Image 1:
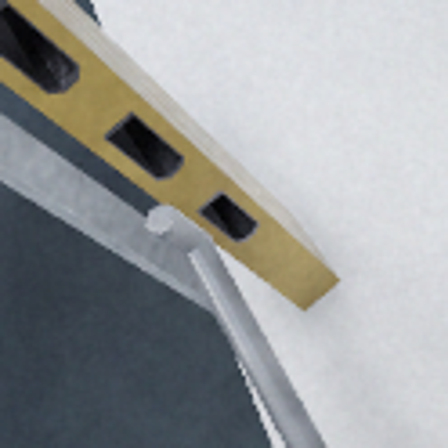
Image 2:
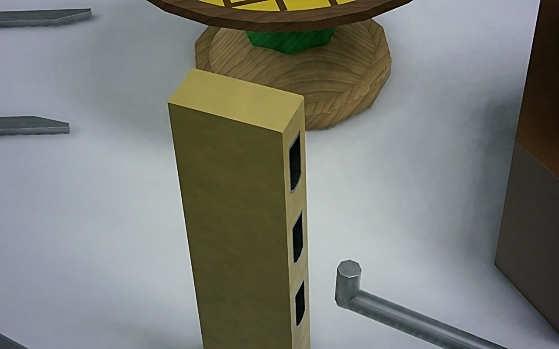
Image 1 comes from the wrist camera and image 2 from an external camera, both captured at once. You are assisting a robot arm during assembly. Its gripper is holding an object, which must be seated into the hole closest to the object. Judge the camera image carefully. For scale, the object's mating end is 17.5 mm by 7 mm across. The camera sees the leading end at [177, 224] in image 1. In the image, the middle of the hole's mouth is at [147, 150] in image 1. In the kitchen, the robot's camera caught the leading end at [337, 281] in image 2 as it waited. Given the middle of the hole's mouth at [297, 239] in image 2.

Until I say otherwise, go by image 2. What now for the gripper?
Swing the object's rear end 5 deg up in the image, pivoting on its leading end. Move the object 9 mm up in the image and 2 mm closer to the camera. Then slide it straight in.
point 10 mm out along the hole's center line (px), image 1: [165, 176]
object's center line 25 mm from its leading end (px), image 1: [220, 305]
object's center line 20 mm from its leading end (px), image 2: [396, 305]
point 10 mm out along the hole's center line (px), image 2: [327, 248]
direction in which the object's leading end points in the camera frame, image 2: [-0.89, -0.33, 0.31]
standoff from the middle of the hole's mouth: 16 mm
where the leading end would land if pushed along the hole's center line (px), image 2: [291, 267]
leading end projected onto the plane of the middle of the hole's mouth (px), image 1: [150, 183]
